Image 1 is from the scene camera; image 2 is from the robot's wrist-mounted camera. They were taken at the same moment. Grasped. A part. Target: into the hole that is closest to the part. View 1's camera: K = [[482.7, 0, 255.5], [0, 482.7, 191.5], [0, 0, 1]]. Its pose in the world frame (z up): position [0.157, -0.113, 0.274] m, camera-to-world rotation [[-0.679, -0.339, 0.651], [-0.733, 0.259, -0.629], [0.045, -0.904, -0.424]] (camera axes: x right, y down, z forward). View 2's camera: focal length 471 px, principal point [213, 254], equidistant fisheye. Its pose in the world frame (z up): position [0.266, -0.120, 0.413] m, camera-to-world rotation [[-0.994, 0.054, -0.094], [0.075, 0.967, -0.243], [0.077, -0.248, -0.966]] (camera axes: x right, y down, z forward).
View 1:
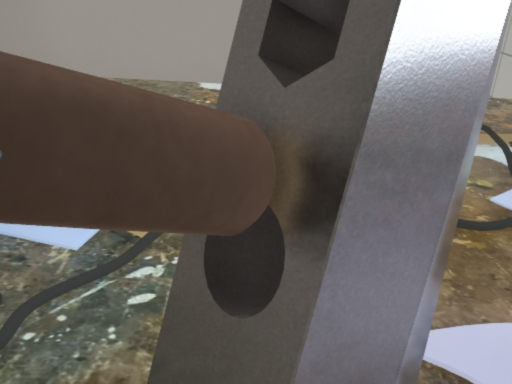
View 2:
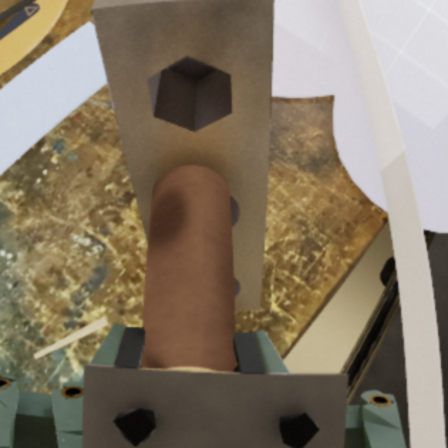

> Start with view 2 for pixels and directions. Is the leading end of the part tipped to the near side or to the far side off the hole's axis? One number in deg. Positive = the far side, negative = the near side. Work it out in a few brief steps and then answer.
Leading end at [191, 188]
50 mm back along its center line: [189, 283]
If it were straight, that would be at [187, 282]
The difference has a component of 1.6 px to the far side
At about 1.39 px/mm, that's 1.6 / 1.39 = 1.2 mm
Its tail end leans asin(1.2 / 50) = 1° that way, so its leading end points to the near side
Final answer: -1

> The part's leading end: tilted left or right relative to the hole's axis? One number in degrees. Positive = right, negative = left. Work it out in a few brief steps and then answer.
Leading end at [191, 188]
50 mm back along its center line: [189, 283]
If it were straight, that would be at [187, 282]
The difference has a component of 2.5 px right
At about 2.58 px/mm, that's 2.5 / 2.58 = 1.0 mm
Its tail end leans asin(1.0 / 50) = 1° that way, so its leading end points left
Final answer: -1

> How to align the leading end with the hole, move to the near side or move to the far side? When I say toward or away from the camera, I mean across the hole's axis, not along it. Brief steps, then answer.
View 2: leading end at [191, 188], hole at [202, 213]
View 1: leading end at [239, 177], hole at [240, 255]
Let g be the gap along the axis, d the offset away from view 2's camera, and s the offset to the right in view 2
s ≈ -5.9 mm
In view 2 it looks -11.0 mm out along the axis: 0.75 g + 0.66 d + 0.01 s = -11.0
In view 1 it looks -22.8 mm across the axis (down is positive): 0.92 d + 0.39 s = -22.8
Solving: g = 5.0 mm, d = -22.3 mm
Final answer: Far side
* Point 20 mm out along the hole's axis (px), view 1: [185, 252]
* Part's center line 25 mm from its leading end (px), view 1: [168, 166]
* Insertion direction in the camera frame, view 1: [0.73, 0.13, 0.67]
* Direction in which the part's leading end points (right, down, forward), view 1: [0.73, 0.10, 0.68]
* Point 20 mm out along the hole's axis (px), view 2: [202, 245]
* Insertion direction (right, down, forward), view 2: [0.00, -0.81, 0.59]
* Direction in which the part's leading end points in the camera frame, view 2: [-0.01, -0.82, 0.57]
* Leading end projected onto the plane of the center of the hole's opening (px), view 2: [191, 180]
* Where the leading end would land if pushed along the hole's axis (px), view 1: [252, 179]
